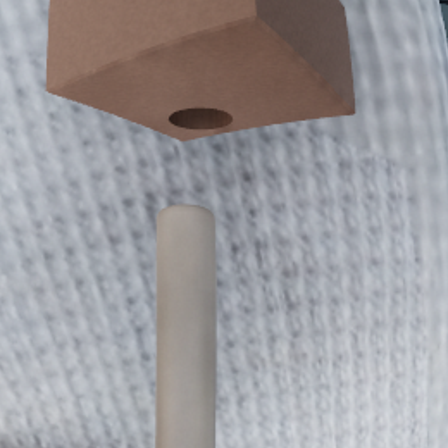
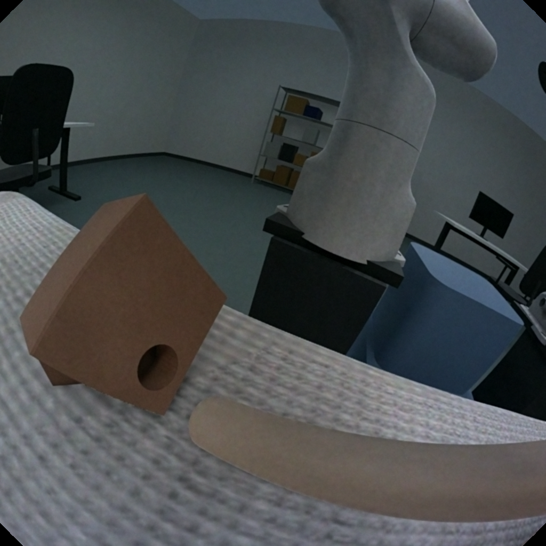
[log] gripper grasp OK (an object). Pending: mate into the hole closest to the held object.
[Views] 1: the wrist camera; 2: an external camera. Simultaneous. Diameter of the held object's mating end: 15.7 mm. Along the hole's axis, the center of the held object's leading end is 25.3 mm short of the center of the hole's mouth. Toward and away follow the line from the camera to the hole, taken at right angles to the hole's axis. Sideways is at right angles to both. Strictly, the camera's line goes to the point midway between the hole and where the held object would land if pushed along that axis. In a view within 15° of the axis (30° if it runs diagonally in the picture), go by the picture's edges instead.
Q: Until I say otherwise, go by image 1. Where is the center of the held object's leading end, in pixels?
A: (185, 211)

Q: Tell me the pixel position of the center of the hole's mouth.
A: (200, 119)

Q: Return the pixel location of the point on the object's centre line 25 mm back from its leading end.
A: (186, 301)

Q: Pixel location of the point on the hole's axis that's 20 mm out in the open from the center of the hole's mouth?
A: (202, 188)

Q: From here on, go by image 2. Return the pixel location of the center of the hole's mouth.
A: (158, 368)

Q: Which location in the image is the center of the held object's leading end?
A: (207, 419)

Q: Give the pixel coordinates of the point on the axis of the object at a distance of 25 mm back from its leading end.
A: (289, 453)

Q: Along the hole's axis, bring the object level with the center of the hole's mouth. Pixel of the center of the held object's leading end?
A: (152, 383)

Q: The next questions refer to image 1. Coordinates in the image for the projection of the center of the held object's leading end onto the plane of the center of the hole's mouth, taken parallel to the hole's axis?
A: (184, 124)

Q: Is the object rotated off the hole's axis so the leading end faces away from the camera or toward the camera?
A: away

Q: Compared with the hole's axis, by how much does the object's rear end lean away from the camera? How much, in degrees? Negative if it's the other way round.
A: -8

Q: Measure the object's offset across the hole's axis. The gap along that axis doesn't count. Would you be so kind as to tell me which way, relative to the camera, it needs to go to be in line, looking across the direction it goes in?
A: Toward the camera

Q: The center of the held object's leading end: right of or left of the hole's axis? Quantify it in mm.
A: 4.4 mm left

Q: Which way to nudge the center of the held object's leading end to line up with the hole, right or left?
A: right
